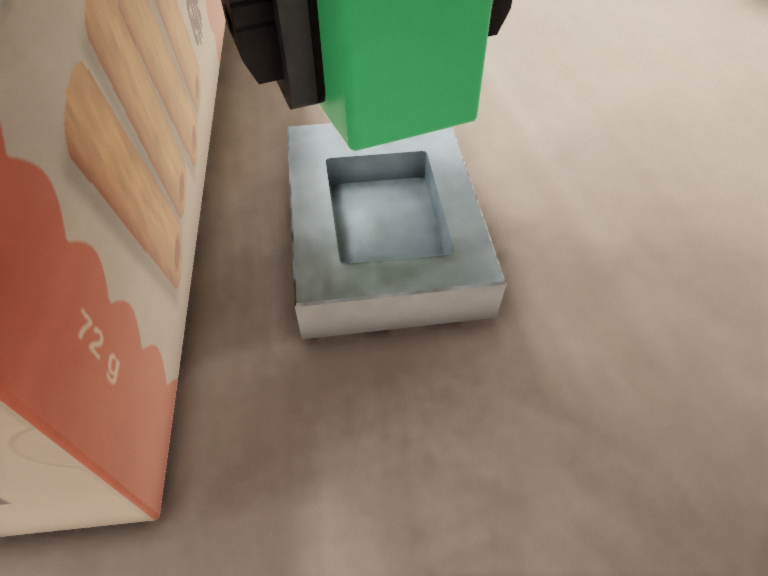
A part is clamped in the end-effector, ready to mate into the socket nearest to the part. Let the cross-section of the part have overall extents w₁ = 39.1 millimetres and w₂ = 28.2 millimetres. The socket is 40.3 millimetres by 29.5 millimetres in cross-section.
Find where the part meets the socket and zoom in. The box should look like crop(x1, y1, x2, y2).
crop(170, 20, 570, 420)
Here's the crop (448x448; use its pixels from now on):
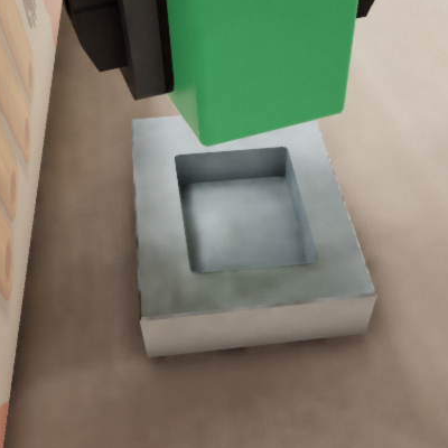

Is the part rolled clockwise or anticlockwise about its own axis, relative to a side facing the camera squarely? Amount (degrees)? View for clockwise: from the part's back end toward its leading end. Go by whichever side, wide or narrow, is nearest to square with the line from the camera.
21.9° anticlockwise

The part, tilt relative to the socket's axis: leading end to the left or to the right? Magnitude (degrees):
1.2° right

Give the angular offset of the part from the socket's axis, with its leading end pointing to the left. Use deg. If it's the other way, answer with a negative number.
-1.2

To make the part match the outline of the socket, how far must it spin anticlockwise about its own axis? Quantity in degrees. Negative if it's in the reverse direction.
-15.5

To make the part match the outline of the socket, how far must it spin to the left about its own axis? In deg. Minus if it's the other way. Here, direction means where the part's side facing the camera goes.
15.5

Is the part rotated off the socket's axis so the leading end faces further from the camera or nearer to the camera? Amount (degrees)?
3.8° nearer

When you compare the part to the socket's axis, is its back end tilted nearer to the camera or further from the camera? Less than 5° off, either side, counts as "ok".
ok

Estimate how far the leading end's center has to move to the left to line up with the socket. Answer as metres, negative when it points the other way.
-0.0020
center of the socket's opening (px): (241, 204)
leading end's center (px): (232, 81)
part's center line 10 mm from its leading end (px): (230, 30)
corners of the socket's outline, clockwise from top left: (174, 155), (286, 145), (319, 262), (187, 275)
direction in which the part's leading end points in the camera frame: [0.02, 0.65, 0.76]
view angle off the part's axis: 60.7°
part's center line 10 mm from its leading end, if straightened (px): (232, 32)
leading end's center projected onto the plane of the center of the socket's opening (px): (233, 206)
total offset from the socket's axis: 0.0021 m
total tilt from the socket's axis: 4.0°
